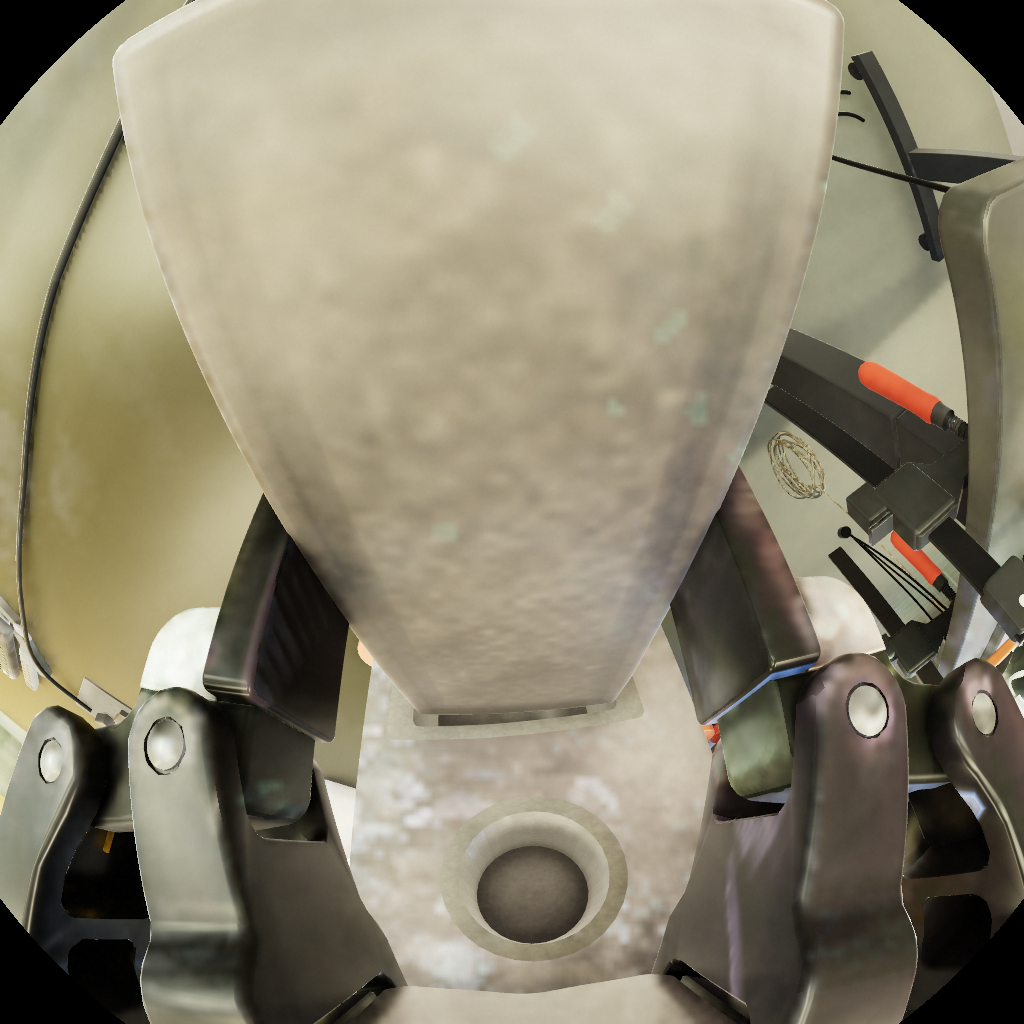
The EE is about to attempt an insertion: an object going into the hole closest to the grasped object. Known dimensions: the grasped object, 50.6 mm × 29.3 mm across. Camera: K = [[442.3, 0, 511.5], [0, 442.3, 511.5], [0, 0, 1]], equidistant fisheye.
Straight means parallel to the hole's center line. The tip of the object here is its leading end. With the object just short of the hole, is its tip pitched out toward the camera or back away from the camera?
Back away from the camera

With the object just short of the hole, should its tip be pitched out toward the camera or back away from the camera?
Out toward the camera

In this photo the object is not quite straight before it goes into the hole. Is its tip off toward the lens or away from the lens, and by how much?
Away from the lens, 15°

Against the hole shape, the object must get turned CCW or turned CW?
CCW

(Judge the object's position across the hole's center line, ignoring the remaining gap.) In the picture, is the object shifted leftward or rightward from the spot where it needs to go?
It's shifted rightward.
